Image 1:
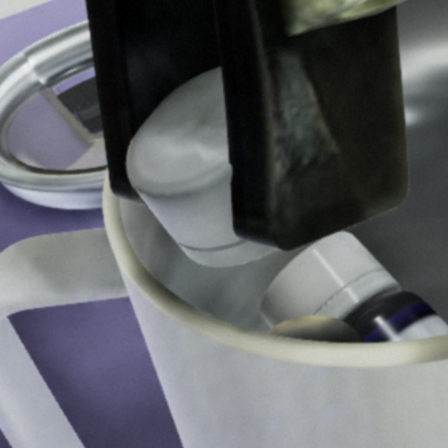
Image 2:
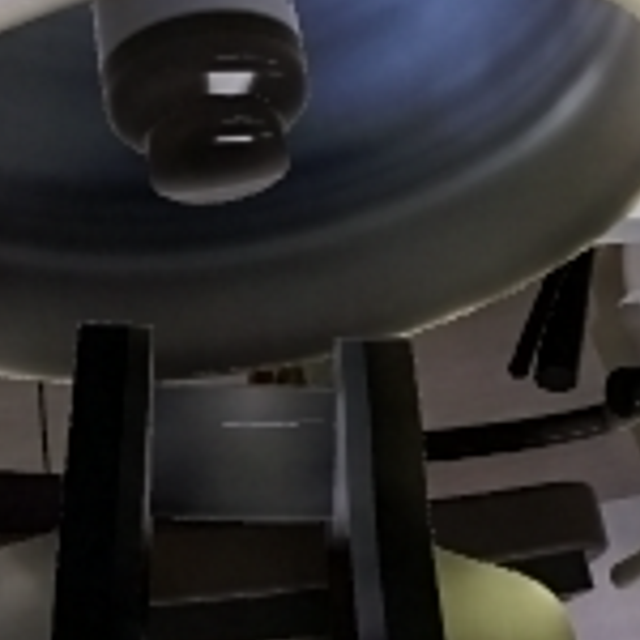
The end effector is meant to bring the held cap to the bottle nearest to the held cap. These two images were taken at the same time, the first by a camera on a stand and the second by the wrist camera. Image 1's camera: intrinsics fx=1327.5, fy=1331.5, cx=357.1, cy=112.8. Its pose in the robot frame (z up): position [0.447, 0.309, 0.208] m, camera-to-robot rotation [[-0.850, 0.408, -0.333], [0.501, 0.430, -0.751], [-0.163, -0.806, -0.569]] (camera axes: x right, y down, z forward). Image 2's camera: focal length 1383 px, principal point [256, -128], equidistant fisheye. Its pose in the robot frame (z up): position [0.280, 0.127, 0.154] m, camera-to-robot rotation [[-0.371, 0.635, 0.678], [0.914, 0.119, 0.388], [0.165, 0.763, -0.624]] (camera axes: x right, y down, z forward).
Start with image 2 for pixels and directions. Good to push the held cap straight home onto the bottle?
Not yet. Tilt the held cap's tail end 11.1 degrees right and 13.6 degrees toward the camera, pivoting on its leading end. Shift the held cap 1.5 mm right. Then push it straight on.
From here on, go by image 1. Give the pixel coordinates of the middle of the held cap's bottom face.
[256, 199]
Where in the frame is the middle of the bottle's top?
[304, 358]
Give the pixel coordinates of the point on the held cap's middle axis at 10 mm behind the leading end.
[215, 144]
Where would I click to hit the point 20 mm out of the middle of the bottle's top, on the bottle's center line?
[273, 244]
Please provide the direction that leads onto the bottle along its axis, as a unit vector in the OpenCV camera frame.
[0.16, 0.81, 0.57]
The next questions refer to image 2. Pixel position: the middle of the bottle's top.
[220, 171]
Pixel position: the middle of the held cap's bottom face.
[245, 391]
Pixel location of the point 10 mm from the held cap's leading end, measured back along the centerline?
[243, 485]
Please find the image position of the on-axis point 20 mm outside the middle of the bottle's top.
[249, 334]
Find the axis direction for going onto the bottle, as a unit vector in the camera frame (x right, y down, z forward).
[-0.17, -0.76, 0.62]
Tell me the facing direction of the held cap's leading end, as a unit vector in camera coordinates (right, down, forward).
[0.02, -0.90, 0.43]
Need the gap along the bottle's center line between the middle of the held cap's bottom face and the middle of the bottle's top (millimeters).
26.4
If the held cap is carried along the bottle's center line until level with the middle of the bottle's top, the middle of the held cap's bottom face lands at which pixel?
[207, 171]
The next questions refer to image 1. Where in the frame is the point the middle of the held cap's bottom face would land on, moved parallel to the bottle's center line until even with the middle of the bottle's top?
[297, 352]
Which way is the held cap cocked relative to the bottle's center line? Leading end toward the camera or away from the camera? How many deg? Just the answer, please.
0.9 degrees away
